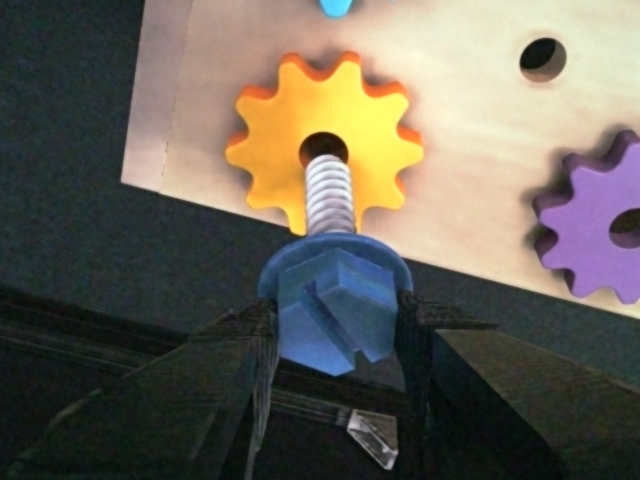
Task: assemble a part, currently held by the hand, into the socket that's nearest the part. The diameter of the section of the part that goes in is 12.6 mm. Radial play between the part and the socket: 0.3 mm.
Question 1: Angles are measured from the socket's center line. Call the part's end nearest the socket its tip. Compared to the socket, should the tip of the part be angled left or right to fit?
Right.
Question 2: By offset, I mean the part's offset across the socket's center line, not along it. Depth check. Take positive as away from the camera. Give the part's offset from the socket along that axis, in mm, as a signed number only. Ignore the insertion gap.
+4.1
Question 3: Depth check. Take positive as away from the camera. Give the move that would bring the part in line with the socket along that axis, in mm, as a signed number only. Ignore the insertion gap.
-4.1
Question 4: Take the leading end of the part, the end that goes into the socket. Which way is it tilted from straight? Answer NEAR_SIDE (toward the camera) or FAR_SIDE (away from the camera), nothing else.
NEAR_SIDE
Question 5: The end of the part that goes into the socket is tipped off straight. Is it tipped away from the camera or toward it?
toward
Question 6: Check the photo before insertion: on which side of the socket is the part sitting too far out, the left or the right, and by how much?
The right, 0.9 mm
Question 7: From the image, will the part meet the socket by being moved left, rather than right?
Yes
